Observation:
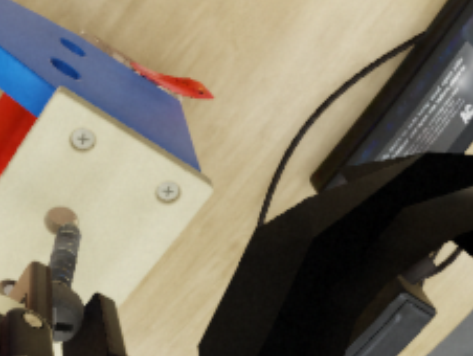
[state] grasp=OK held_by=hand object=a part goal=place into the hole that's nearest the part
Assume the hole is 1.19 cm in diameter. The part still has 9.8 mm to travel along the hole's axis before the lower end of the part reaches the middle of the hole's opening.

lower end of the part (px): [70, 228]
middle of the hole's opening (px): [61, 221]
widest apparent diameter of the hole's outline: 32 px
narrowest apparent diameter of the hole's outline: 28 px
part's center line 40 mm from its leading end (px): [53, 301]
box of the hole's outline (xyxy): [45, 207, 77, 235]
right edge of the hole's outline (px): [77, 224]
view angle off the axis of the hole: 29.2°
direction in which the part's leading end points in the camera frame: [0.10, -0.44, 0.89]
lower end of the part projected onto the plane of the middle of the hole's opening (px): [72, 215]
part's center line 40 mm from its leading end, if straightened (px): [61, 291]
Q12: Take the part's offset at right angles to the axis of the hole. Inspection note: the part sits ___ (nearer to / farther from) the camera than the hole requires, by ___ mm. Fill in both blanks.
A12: Nearer to, 3.6 mm
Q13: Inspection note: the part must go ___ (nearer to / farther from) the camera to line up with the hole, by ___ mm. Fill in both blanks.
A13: Farther from, 3.6 mm
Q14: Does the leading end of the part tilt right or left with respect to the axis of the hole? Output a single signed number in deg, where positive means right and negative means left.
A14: 2.5
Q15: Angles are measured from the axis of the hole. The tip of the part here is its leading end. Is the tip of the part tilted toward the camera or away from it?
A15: toward
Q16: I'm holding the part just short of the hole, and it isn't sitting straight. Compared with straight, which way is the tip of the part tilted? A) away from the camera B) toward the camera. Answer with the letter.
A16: B
